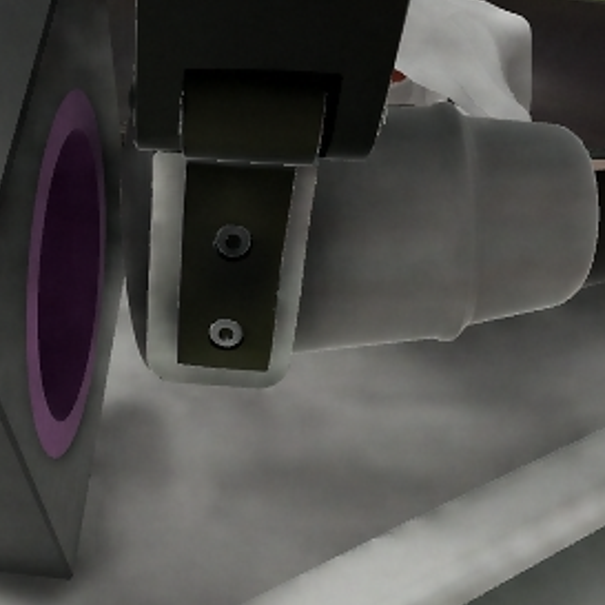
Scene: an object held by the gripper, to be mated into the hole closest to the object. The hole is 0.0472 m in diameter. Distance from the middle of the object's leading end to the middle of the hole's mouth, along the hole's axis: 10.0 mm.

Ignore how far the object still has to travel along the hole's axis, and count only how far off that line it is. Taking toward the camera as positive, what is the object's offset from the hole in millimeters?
-14 mm
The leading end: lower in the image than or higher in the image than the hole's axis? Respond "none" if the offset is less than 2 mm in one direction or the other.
higher
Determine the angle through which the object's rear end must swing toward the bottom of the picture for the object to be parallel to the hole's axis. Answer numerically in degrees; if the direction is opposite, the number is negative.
7.0
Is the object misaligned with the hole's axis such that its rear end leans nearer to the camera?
yes
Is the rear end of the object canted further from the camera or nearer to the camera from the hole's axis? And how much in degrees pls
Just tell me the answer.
nearer, 2.9°
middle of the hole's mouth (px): (73, 277)
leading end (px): (146, 242)
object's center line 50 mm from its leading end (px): (444, 223)
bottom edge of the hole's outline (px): (65, 419)
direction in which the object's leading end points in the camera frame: [-0.98, 0.04, 0.19]
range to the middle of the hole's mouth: 14.5 cm
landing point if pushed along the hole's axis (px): (91, 238)
